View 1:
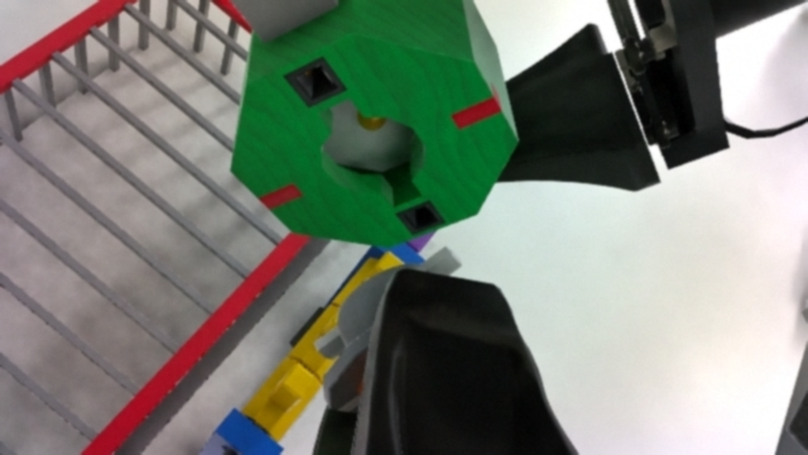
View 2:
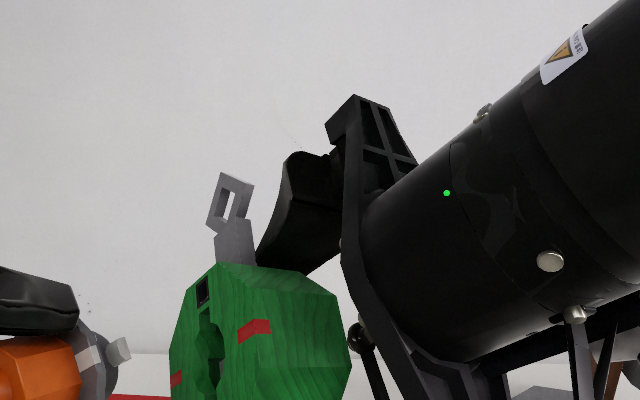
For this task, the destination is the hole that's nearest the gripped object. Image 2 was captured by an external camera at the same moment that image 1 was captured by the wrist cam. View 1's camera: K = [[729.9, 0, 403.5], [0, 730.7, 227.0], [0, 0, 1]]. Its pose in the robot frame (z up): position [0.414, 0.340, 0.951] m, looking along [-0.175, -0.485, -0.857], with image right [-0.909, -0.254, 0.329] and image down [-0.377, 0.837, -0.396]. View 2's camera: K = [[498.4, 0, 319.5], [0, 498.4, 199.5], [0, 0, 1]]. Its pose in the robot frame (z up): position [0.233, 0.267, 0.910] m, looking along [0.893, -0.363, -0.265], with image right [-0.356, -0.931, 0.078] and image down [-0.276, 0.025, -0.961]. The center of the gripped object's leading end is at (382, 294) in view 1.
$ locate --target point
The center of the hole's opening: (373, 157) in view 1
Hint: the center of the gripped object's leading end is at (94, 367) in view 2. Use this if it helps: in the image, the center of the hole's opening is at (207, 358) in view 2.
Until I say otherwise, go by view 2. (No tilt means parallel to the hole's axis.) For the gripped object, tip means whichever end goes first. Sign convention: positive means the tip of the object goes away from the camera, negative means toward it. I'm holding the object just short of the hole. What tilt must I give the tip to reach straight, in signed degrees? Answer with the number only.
-23

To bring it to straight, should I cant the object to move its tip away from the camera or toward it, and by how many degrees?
Tip toward the camera, 23°

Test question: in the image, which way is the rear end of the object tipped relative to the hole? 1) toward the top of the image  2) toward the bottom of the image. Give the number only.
2
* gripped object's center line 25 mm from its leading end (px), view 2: (18, 389)
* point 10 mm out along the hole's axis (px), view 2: (182, 358)
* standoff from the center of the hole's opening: 40 mm
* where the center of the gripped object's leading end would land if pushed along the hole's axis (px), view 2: (208, 364)
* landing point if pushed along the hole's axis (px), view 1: (376, 163)

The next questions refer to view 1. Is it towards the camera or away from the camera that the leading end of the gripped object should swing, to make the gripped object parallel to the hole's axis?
away

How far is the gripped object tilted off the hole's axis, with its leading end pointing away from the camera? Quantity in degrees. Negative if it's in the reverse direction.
-9
